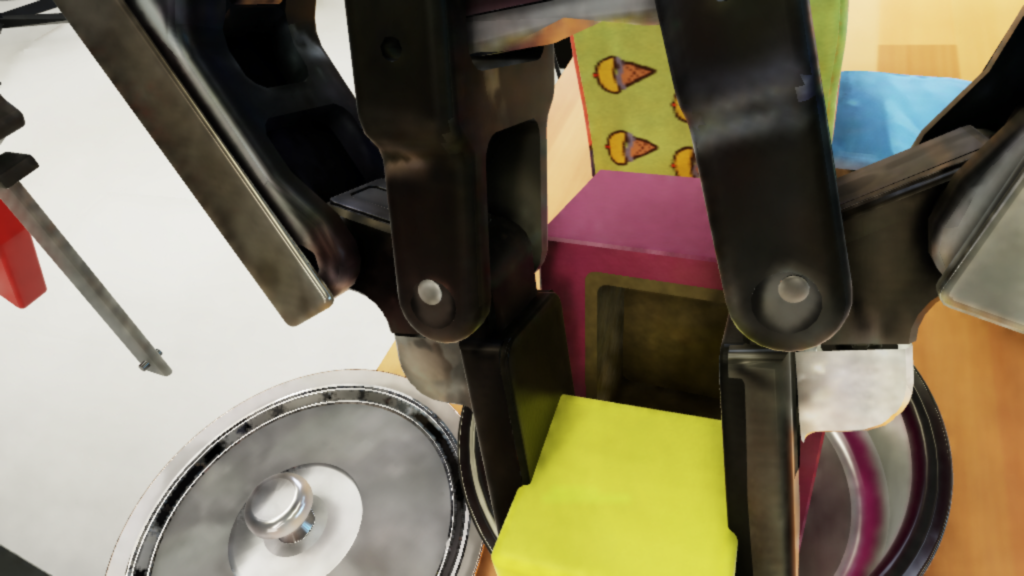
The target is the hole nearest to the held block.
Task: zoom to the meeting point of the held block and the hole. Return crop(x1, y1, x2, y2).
crop(480, 156, 900, 576)
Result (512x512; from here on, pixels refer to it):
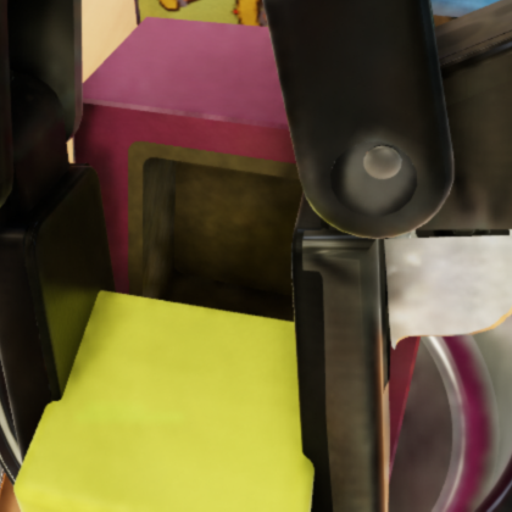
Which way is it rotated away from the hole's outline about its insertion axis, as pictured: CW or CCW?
CCW
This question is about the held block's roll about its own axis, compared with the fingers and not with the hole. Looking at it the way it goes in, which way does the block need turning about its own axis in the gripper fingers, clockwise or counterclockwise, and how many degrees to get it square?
6° counterclockwise
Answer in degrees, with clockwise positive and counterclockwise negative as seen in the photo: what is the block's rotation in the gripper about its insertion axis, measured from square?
+6°
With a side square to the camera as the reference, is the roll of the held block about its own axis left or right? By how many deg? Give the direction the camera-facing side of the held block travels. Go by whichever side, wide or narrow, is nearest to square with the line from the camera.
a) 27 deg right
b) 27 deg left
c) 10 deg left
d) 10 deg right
c
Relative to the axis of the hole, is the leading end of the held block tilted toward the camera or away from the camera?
toward
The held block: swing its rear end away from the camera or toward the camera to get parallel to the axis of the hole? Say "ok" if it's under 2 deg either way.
toward
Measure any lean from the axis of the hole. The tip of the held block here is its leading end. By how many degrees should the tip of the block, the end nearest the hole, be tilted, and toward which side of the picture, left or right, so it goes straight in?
5° to the right
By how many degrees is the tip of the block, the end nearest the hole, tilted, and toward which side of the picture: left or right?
5° to the left
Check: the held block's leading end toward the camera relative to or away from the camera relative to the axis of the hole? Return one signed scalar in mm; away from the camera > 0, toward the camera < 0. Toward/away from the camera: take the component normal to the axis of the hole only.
7.7
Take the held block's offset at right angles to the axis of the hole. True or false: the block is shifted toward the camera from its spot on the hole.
False
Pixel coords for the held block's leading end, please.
(210, 375)
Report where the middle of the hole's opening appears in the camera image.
(250, 272)
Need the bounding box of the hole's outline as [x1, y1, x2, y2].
[142, 155, 389, 386]
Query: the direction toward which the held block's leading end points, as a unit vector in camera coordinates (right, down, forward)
[0.35, -0.63, 0.70]
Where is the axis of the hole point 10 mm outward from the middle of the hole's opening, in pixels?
(235, 315)
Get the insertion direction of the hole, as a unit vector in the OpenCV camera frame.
[0.41, -0.46, 0.79]
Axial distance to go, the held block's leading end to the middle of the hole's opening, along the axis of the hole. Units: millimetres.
14.2 mm
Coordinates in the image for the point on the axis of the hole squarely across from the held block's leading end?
(227, 335)
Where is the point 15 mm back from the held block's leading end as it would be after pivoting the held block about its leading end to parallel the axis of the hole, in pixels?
(179, 460)
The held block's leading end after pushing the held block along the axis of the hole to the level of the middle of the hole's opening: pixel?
(234, 311)
